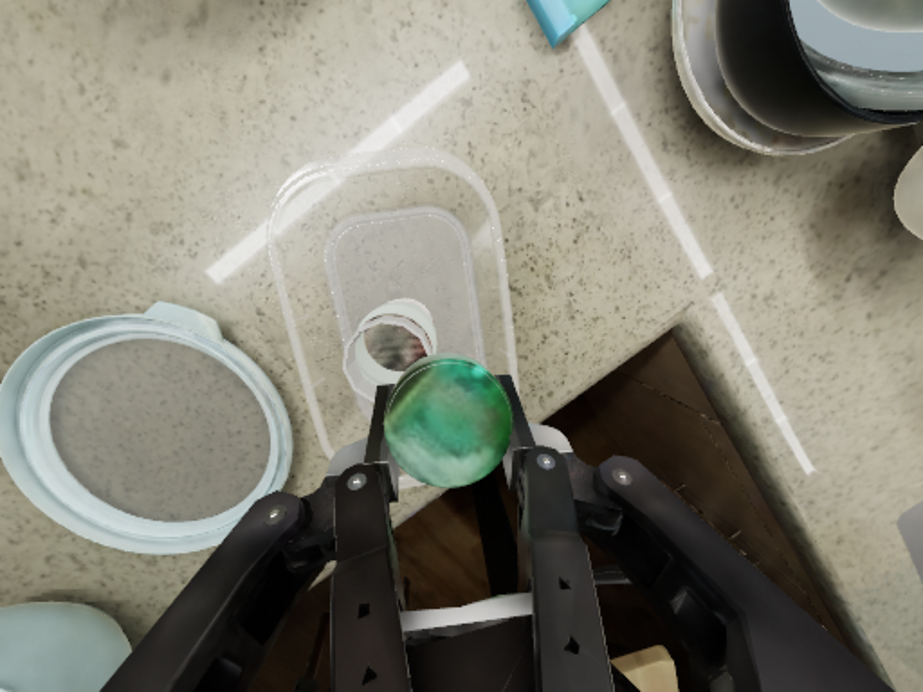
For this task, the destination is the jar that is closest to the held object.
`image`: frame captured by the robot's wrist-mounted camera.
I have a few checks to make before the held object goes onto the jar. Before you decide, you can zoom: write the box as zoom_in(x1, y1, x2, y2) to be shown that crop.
zoom_in(300, 280, 590, 570)
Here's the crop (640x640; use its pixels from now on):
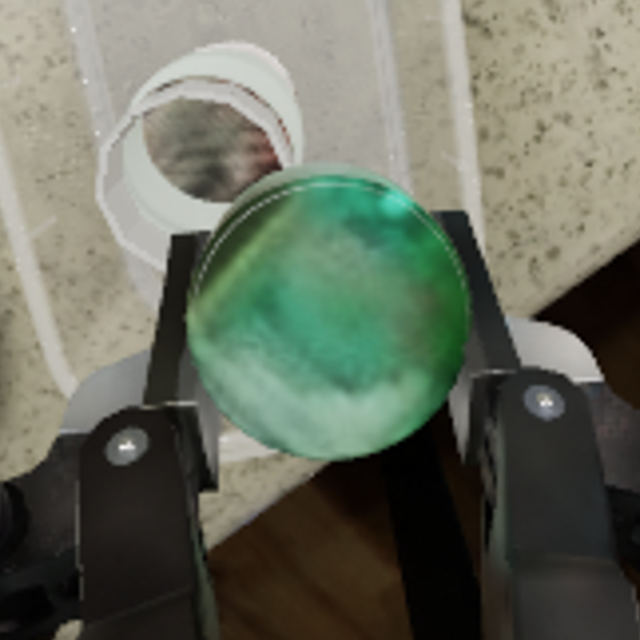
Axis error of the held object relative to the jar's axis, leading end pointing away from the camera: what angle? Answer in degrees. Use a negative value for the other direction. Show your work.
Leading end at (327, 286)
10 mm back along its center line: (329, 305)
If it were straight, that would be at (330, 314)
The difference has a component of 8.2 px nearer to the camera
At about 6.16 px/mm, that's 8.2 / 6.16 = 1.3 mm
Its tail end leans asin(1.3 / 10) = 7° that way, so its leading end points further from the camera
=> 7
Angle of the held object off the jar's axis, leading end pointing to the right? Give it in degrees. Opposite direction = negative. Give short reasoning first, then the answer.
Leading end at (327, 286)
10 mm back along its center line: (329, 305)
If it were straight, that would be at (330, 314)
The difference has a component of 2.0 px to the left
At about 6.56 px/mm, that's 2.0 / 6.56 = 0.3 mm
Its tail end leans asin(0.3 / 10) = 2° that way, so its leading end points to the right
=> 2
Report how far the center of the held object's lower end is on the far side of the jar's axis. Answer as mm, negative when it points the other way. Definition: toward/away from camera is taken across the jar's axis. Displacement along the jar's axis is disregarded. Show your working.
Leading end at (327, 286), jar at (194, 185)
Gap along the axis ≈ 19.0 mm
Pushed straight on, it lands at (322, 245)
Its miss has a component of 42.4 px further from the camera
Scale that way ≈ 5.05 px/mm
Offset = 42.4 / 5.05 = 8.4 mm
=> 8.4
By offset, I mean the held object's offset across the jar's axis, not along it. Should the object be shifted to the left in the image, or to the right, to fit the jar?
It should be shifted to the left.
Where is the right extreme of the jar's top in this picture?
(291, 199)
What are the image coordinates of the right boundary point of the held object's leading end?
(450, 303)
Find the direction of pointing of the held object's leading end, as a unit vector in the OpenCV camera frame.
[-0.08, -0.08, 0.99]
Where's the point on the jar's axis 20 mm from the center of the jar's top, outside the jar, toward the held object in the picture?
(177, 219)
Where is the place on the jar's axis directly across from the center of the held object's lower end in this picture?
(178, 217)
